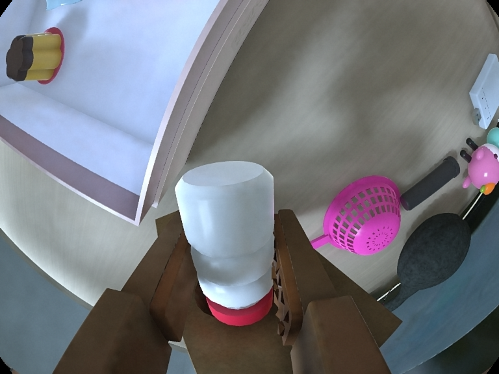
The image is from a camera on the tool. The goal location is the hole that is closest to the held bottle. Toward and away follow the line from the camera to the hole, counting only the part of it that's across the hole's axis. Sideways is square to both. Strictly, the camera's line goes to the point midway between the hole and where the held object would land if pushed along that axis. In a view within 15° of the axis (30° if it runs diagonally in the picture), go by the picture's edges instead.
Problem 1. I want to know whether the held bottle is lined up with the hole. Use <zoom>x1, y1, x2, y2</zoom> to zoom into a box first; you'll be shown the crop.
<zoom>110, 84, 400, 374</zoom>
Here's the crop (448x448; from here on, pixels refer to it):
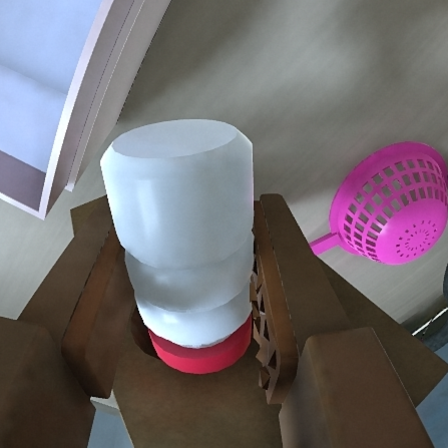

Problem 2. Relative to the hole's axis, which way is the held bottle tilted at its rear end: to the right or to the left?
right
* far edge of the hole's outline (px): (164, 283)
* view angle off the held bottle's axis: 38°
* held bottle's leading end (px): (201, 335)
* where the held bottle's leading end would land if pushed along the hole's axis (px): (205, 344)
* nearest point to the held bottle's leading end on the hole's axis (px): (173, 307)
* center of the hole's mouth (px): (177, 316)
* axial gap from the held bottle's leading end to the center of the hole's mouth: 0.4 cm

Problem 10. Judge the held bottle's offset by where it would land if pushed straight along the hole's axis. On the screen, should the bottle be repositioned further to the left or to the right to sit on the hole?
It should be repositioned further to the left.

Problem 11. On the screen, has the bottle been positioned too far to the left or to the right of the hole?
It has been positioned too far to the right.
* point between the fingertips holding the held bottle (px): (192, 226)

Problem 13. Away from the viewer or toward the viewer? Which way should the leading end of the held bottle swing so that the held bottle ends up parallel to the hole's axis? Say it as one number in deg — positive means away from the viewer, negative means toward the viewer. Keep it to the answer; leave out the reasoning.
4
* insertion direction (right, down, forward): [0.17, 0.86, 0.47]

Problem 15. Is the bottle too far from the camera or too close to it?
Too close to the camera, by 10 mm.

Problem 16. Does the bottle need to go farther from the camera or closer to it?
Farther from the camera, by 10 mm.
